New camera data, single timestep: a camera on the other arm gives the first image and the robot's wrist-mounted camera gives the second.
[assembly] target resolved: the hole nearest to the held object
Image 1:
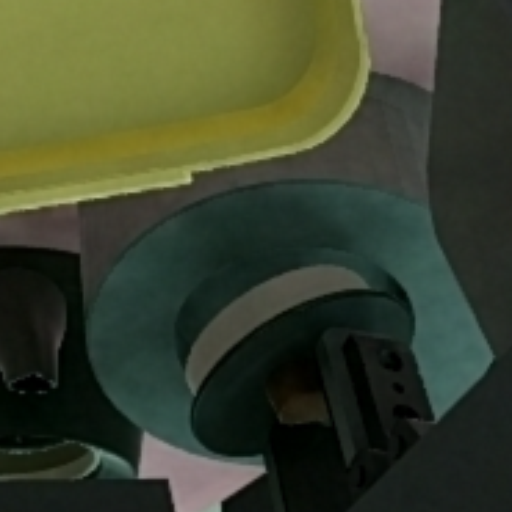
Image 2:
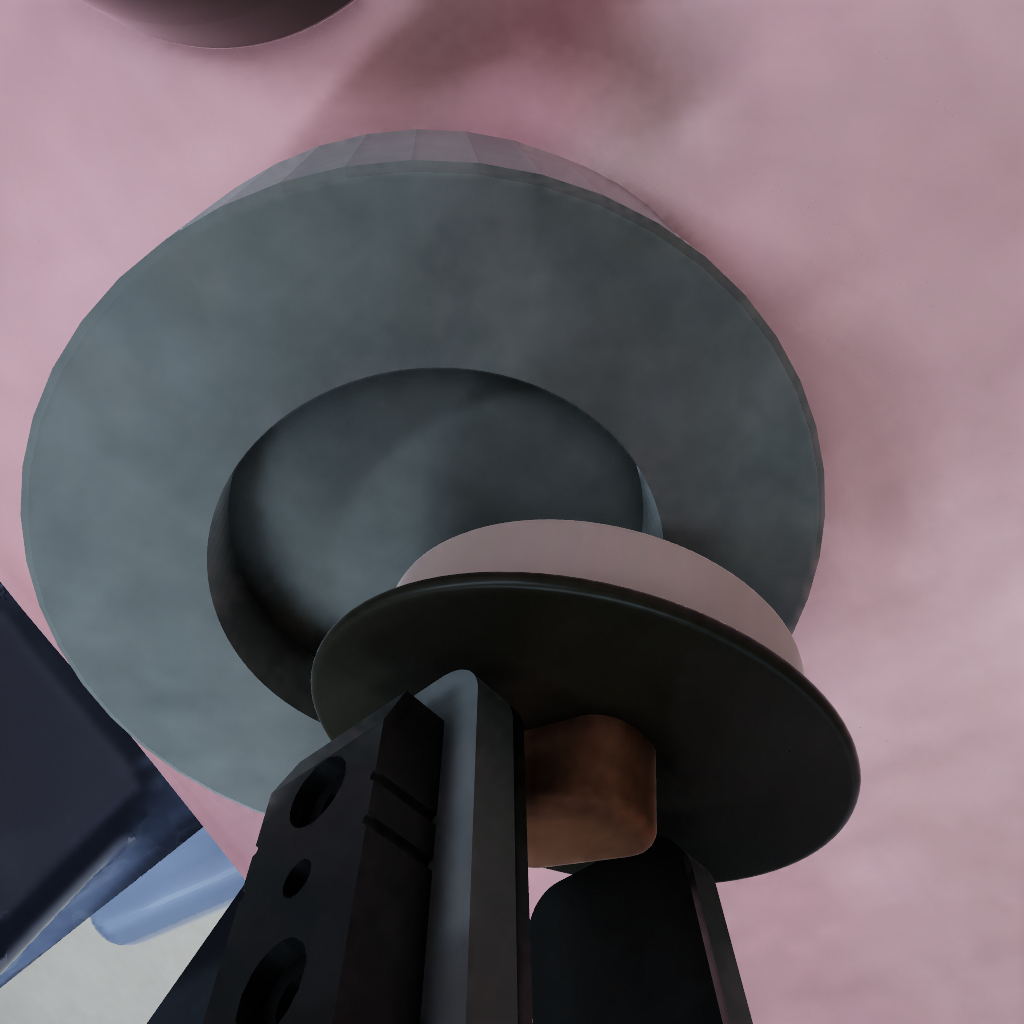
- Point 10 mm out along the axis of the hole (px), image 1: [299, 362]
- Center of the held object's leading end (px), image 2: [587, 663]
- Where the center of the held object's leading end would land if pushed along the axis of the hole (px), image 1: [268, 288]
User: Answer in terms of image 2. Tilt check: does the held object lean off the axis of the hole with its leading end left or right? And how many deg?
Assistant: Right, 19°
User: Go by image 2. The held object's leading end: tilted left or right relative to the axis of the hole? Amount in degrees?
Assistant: Right, 19°
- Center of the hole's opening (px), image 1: [293, 332]
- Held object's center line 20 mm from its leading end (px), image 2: [556, 818]
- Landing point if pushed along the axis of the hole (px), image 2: [569, 591]
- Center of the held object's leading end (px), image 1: [276, 333]
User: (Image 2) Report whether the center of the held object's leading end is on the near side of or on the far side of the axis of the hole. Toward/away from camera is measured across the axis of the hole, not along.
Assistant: Far side
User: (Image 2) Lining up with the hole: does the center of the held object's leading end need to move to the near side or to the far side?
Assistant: Near side
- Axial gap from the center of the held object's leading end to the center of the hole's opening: 15 mm
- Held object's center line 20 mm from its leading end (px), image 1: [317, 398]
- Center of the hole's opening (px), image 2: [441, 583]
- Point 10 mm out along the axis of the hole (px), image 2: [442, 628]
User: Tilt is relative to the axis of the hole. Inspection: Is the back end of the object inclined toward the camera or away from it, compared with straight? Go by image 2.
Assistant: The back end is inclined 13° away from the camera.
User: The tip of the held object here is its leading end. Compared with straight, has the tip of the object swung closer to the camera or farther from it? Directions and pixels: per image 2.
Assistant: closer
